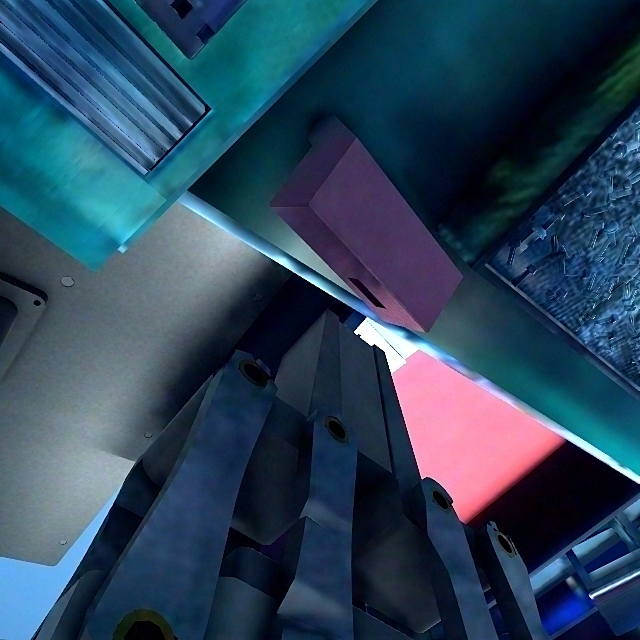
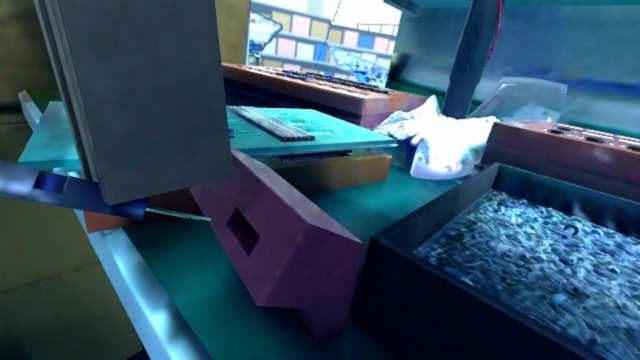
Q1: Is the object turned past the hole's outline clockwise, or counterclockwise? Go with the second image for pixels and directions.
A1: counterclockwise
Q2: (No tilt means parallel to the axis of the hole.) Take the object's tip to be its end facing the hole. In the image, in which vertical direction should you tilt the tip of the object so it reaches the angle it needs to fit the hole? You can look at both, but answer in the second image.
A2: Down
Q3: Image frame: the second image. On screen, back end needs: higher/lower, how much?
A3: Higher, 4°
